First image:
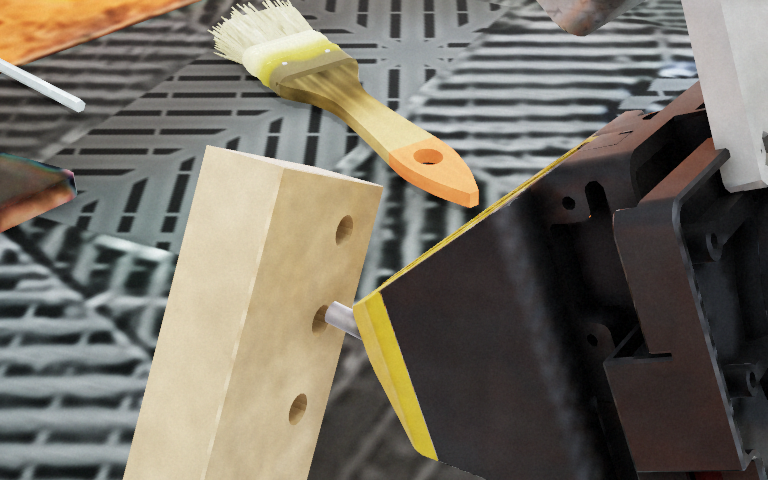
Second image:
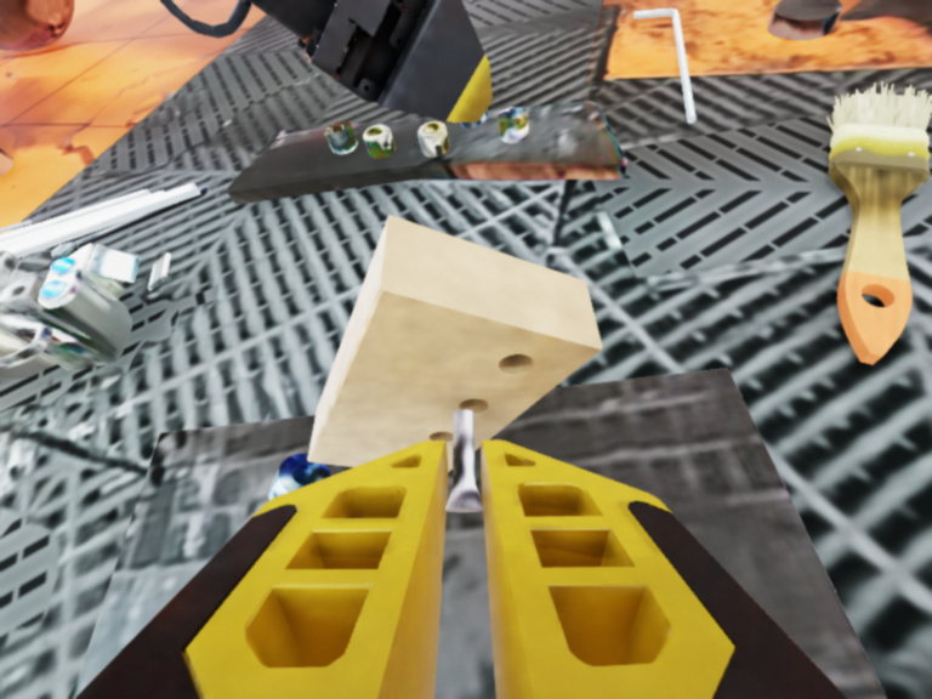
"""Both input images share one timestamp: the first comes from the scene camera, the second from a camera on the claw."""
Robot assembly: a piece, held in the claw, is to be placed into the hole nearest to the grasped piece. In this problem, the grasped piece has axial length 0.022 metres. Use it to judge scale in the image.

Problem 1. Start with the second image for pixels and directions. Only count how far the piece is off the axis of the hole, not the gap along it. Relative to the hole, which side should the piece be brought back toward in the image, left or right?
Right
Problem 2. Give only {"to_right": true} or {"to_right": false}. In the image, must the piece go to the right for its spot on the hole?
{"to_right": true}
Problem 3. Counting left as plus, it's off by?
2.7 mm
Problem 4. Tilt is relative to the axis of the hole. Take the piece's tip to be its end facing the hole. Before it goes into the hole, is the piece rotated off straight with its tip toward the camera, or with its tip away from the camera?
It's rotated with its tip toward the camera.
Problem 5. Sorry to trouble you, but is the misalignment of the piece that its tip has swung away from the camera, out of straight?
No
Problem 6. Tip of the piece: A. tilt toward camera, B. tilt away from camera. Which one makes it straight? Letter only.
B
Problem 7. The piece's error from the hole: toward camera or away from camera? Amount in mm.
Toward camera, 5.2 mm.
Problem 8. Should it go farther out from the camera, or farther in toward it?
Farther out from the camera, 5.2 mm.
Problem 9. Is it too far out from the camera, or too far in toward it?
Too far in toward the camera, 5.2 mm.
